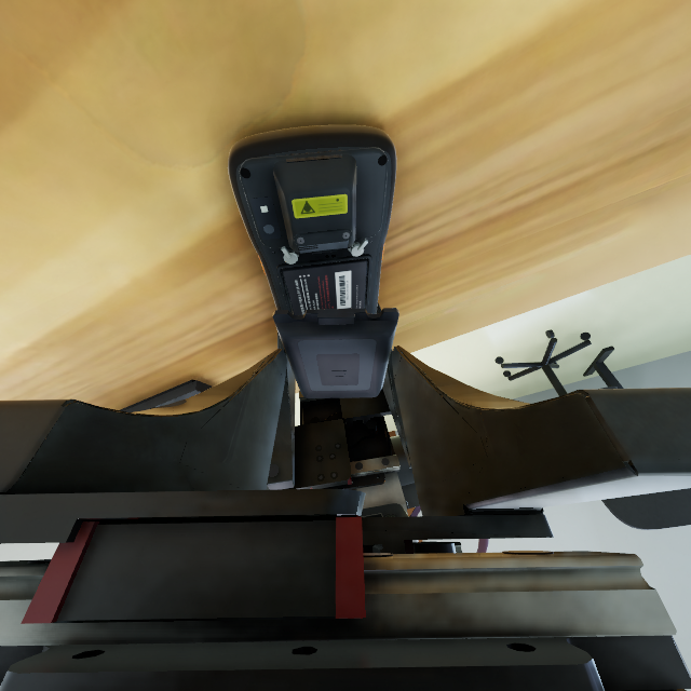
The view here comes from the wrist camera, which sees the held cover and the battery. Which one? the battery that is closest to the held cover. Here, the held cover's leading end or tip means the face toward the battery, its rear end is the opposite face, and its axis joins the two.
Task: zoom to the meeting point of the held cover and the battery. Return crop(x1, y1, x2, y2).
crop(280, 220, 490, 430)
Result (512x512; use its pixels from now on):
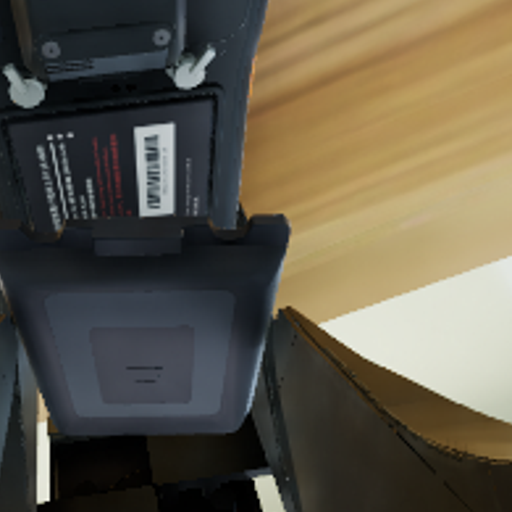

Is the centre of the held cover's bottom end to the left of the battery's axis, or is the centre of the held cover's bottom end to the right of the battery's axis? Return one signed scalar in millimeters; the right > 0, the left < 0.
+0.4

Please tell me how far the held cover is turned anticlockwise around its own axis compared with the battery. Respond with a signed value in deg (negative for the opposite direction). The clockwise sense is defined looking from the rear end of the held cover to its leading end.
+0.3

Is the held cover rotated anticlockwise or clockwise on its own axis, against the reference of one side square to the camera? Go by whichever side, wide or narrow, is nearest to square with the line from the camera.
anticlockwise

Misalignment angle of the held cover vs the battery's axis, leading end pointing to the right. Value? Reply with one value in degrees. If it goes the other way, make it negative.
+8.4

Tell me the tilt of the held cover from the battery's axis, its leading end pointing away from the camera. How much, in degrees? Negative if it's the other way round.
+1.4
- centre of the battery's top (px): (122, 216)
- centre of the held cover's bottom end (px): (144, 337)
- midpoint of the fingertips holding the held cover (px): (141, 304)
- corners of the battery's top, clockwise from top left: (5, 125), (218, 100), (203, 280), (51, 301)
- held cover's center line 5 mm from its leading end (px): (144, 355)
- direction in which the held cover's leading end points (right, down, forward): [-0.01, -0.83, 0.55]
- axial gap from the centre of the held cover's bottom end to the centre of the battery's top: 39.4 mm
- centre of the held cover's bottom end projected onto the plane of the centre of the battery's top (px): (123, 216)
